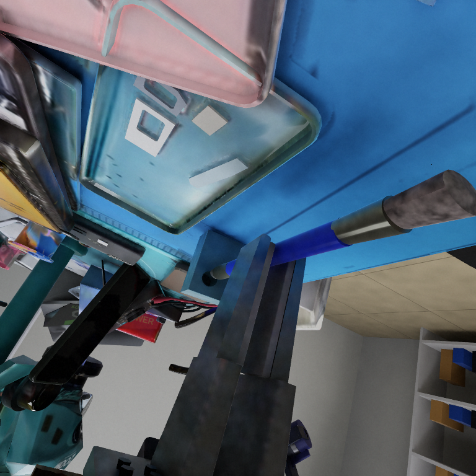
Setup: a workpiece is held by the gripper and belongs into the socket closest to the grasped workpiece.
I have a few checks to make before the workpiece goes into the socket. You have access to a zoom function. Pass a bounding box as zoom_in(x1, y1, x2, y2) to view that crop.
zoom_in(170, 240, 270, 340)
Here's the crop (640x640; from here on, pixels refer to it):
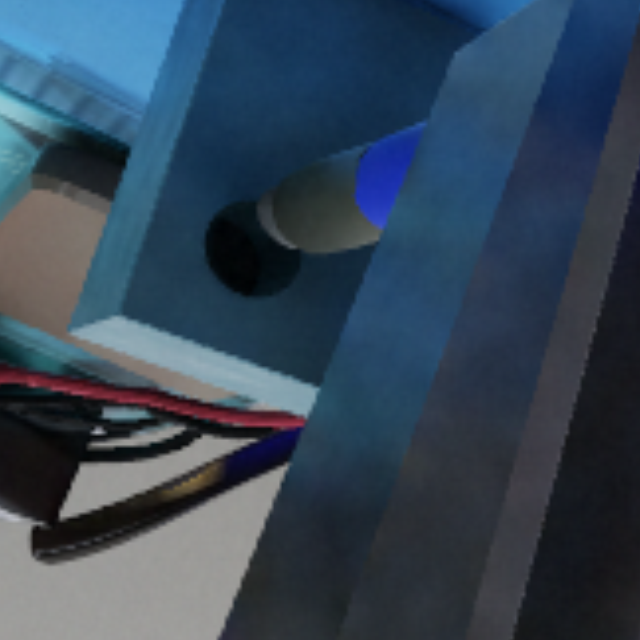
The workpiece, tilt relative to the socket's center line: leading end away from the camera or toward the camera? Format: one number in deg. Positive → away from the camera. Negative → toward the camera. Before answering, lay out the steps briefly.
If it were straight, the workpiece would be seen about 22° from end-on
It's seen about 21° from end-on
Its rear end leans 22 - 21 = 1° toward the camera, so its leading end points away from the camera
So: 1
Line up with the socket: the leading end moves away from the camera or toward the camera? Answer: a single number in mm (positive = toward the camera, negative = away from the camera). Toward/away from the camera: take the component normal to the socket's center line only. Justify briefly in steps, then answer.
Leading end at (293, 218), socket at (253, 248)
Gap along the axis ≈ 3.2 mm
Pushed straight in, it lands at (283, 222)
Its miss has a component of 36.4 px away from the camera
Scale that way ≈ 9.1 px/mm
Offset = 36.4 / 9.1 = 4.0 mm
So: 4.0
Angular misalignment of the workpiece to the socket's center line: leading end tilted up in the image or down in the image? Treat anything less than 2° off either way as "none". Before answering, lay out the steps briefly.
Leading end at (293, 218)
20 mm back along its center line: (367, 194)
If it were straight, that would be at (368, 189)
The difference has a component of 3.5 px down in the image
At about 10.78 px/mm, that's 3.5 / 10.78 = 0.3 mm
Its rear end leans asin(0.3 / 20) = 1° that way, so its leading end points up in the image
So: none
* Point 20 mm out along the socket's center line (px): (324, 223)
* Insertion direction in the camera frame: [-0.41, 0.24, 0.88]
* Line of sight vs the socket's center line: 20°
